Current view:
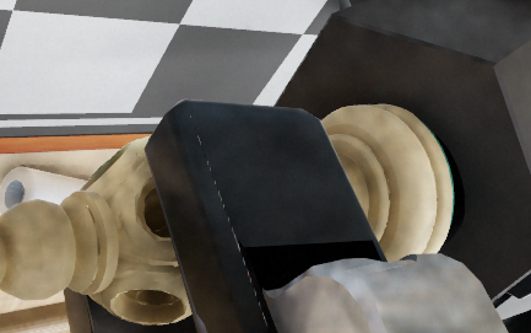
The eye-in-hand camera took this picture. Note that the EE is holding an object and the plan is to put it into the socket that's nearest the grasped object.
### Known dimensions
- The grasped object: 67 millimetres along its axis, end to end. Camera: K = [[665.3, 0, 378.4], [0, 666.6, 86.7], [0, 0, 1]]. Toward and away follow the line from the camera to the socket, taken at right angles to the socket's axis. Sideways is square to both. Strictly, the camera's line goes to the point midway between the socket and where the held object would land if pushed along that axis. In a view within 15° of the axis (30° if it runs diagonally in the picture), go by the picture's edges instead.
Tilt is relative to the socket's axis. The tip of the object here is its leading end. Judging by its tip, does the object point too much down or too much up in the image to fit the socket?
down
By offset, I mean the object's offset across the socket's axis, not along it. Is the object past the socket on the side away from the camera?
No
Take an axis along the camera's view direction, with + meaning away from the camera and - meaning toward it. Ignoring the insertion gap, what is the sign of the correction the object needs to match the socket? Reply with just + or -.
+
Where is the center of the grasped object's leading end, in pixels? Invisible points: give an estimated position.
(390, 186)
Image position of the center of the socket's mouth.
(392, 179)
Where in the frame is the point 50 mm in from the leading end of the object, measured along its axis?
(101, 234)
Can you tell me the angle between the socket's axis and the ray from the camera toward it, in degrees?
42°
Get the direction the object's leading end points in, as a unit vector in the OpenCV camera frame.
[0.67, 0.00, 0.74]
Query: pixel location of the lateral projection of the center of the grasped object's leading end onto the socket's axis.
(374, 193)
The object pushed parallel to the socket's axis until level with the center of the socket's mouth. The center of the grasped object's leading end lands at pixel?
(407, 172)
